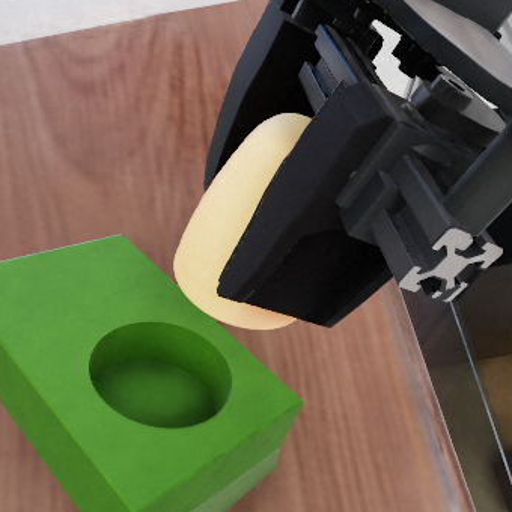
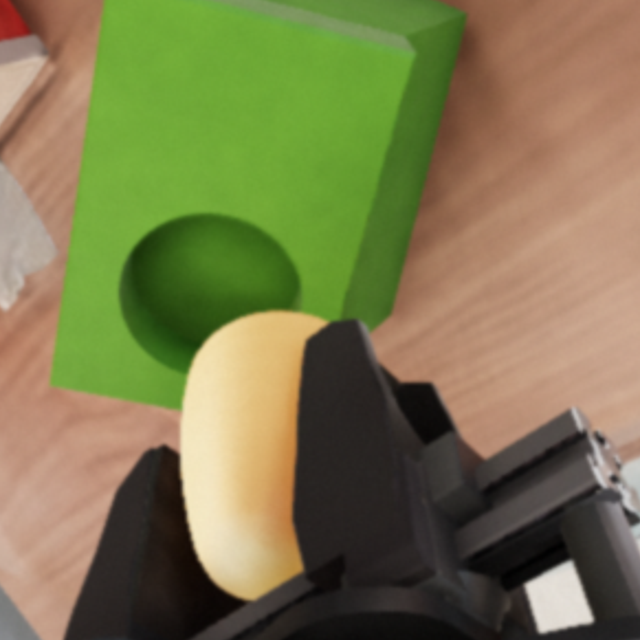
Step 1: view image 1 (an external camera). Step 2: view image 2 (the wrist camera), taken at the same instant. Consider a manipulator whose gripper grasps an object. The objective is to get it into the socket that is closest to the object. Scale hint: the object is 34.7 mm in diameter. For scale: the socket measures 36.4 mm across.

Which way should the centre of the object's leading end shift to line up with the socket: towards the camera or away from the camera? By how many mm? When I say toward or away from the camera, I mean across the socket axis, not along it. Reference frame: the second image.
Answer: 4.6 mm towards
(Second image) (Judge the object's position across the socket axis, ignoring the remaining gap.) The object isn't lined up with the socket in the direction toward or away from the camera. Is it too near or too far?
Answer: Too far
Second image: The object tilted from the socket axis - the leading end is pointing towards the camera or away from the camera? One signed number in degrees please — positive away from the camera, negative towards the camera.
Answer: -4
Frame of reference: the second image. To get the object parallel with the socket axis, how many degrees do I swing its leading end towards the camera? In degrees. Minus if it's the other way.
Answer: -4
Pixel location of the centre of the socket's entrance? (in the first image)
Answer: (163, 369)
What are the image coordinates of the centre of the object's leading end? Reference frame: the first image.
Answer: (242, 278)
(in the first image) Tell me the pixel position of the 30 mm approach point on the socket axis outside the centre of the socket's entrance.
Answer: (190, 277)
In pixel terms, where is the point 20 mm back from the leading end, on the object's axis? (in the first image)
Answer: (266, 215)
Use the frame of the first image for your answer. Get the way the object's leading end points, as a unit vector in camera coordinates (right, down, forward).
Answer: [-0.30, 0.72, 0.62]
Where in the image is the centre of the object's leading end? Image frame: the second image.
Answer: (286, 393)
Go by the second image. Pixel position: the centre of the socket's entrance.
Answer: (211, 299)
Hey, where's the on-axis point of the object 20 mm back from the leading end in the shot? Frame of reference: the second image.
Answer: (273, 465)
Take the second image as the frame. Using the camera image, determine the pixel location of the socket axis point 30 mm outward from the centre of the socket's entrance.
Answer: (197, 374)
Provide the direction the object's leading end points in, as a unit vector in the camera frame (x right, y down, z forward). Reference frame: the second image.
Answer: [0.06, -0.48, 0.88]
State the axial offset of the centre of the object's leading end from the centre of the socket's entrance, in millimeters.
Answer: 26.5
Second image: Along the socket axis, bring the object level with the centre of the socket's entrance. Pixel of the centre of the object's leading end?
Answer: (286, 326)
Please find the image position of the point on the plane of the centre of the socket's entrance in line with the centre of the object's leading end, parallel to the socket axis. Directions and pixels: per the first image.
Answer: (214, 354)
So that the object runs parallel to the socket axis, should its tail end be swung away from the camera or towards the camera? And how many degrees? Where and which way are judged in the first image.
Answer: 7 degrees away
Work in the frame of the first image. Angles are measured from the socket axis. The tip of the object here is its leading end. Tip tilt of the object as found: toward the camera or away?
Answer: As found, the tip is tilted 7° away from the camera.
